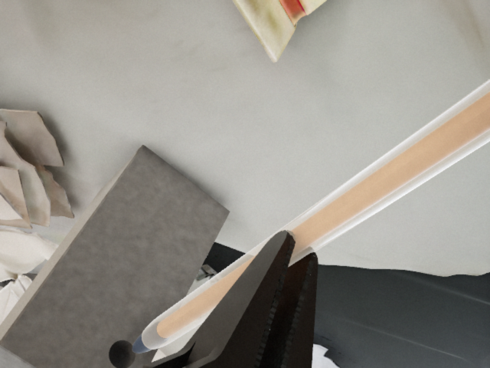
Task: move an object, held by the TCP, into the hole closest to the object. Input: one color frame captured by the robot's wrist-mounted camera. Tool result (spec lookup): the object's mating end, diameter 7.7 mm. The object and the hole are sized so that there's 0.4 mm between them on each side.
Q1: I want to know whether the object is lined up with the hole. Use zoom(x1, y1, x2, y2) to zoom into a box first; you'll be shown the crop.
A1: zoom(70, 258, 180, 368)
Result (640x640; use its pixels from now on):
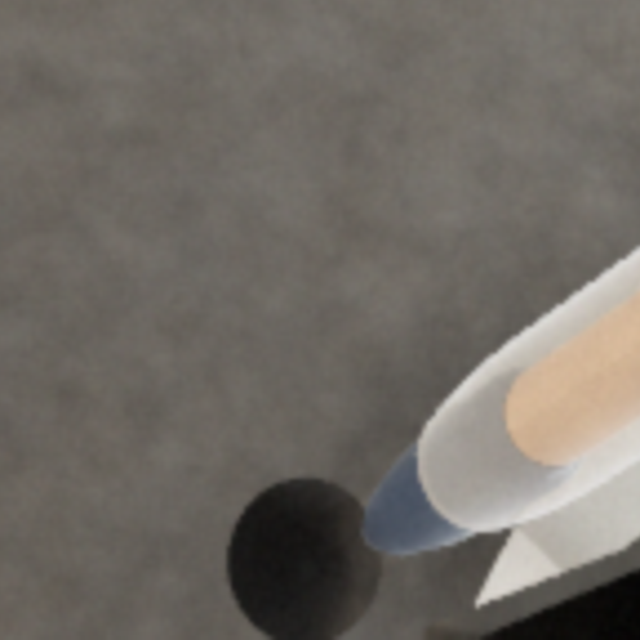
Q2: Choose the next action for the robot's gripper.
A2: Tilt the object's tail end 6.1 degrees toward the bottom of the picture and 5.6 degrees to the near side, pivoting on its leading end. Then slide it straight in.
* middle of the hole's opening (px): (305, 560)
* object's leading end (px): (376, 533)
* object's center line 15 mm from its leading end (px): (514, 440)
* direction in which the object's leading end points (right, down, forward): [-0.57, 0.49, 0.66]
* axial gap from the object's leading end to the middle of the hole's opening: 10.3 mm
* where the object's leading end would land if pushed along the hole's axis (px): (300, 564)
